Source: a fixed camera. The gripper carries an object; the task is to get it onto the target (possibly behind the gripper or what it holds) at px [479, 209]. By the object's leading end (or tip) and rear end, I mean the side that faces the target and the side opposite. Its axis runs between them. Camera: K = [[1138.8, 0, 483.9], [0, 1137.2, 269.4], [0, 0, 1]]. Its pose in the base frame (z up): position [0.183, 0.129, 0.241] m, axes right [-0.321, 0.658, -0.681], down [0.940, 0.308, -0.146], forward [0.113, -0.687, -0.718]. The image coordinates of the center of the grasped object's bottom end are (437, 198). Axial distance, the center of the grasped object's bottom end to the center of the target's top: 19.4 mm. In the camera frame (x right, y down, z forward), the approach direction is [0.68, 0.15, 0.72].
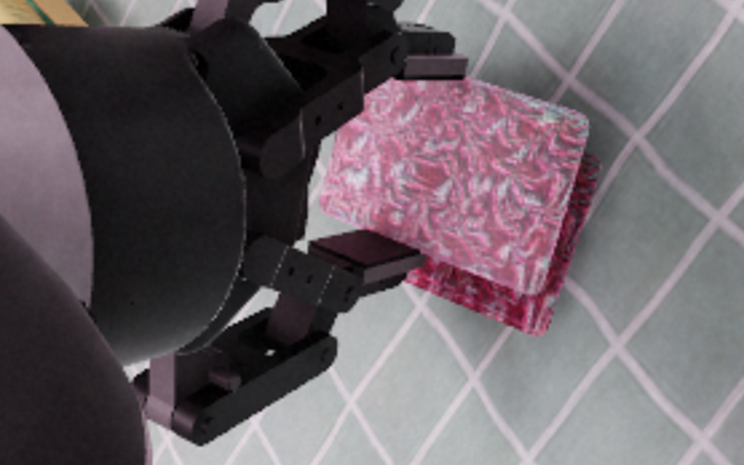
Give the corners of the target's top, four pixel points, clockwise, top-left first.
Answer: (424, 98), (605, 158), (542, 337), (373, 252)

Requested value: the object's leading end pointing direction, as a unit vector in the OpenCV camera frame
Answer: [0.47, -0.03, 0.88]

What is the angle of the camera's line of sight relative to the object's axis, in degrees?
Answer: 30.2 degrees

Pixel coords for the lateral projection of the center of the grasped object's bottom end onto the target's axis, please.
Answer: (436, 198)

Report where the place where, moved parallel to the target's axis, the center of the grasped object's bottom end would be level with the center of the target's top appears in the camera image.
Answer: (479, 210)

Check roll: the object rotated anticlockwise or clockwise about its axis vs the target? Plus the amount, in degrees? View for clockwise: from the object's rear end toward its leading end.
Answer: Clockwise, 0.4 degrees

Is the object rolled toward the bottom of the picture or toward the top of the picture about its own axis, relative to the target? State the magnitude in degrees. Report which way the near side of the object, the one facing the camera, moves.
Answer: Down, 0.4 degrees

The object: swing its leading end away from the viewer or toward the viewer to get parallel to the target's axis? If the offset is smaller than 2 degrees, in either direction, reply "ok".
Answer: Toward

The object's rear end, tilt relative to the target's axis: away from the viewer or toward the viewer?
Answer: Toward

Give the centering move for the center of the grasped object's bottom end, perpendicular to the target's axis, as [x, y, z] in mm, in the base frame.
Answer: [0.0, -0.4, 0.0]

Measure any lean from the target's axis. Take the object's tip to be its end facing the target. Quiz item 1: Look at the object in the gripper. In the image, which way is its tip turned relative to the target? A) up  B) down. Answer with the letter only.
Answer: A

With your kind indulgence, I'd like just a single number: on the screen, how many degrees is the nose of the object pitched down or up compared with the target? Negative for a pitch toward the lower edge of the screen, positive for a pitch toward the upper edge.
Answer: +5.8°

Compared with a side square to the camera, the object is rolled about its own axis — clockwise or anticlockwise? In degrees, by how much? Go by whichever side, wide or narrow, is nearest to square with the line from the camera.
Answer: Clockwise, 14.9 degrees

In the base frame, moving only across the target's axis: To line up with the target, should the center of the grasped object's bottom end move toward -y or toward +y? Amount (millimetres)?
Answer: 0 mm

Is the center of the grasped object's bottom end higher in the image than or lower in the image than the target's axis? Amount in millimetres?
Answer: 0 mm

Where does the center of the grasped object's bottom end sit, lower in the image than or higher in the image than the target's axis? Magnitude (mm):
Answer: 0 mm

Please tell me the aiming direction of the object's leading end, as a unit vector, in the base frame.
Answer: [-0.07, -0.31, -0.95]
